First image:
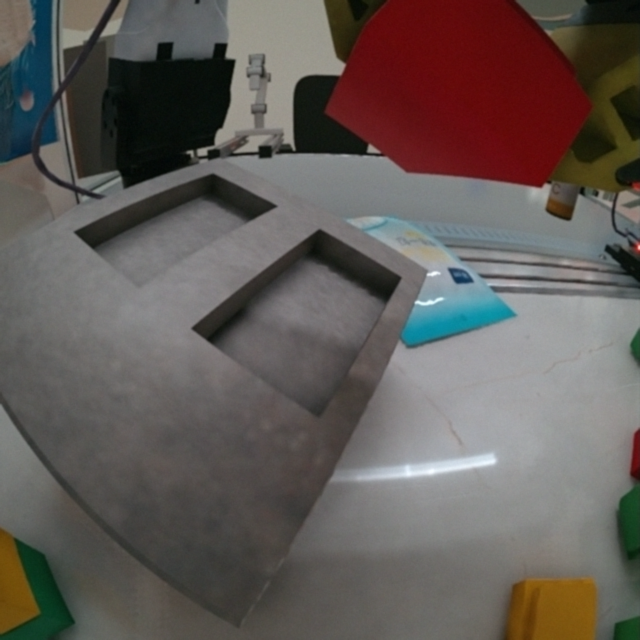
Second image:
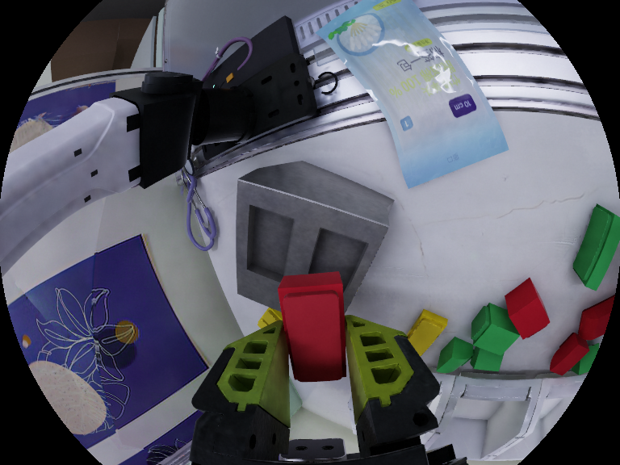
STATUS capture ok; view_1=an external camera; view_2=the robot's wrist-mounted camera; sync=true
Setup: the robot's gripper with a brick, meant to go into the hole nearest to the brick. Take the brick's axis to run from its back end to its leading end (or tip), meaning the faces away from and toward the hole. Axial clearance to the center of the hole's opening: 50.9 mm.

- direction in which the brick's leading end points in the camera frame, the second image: [0.04, -0.13, 0.99]
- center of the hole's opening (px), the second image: [331, 270]
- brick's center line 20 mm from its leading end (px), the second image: [315, 340]
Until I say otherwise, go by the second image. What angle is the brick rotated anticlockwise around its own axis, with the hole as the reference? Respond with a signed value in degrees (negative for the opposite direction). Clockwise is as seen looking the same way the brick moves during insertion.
+21.5
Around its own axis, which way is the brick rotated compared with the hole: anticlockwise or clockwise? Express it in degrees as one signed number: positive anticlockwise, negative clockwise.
+21.5
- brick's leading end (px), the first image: [396, 130]
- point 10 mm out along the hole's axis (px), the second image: [329, 278]
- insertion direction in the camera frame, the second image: [0.27, -0.49, 0.83]
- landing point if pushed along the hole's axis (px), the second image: [332, 270]
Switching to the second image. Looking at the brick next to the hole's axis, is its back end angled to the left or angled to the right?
right
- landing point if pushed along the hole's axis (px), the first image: [320, 296]
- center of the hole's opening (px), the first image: [319, 296]
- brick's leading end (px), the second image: [316, 321]
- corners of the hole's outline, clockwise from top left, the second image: [319, 227], [369, 243], [340, 303], [302, 290]
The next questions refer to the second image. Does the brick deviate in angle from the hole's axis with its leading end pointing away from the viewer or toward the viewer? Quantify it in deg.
away, 25.0 degrees
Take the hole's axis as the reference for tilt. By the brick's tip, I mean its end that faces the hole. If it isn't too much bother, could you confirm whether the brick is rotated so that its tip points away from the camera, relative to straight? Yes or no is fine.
Yes
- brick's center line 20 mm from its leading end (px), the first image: [445, 69]
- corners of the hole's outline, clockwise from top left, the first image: [190, 328], [319, 228], [402, 277], [320, 418]
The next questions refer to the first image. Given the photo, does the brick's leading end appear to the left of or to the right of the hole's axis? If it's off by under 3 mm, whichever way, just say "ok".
ok
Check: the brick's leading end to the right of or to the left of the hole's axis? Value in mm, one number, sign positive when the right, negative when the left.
+0.2
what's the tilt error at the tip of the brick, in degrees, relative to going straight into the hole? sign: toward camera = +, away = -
+23.6°
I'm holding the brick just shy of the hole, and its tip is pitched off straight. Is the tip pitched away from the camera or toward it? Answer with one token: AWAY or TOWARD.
TOWARD
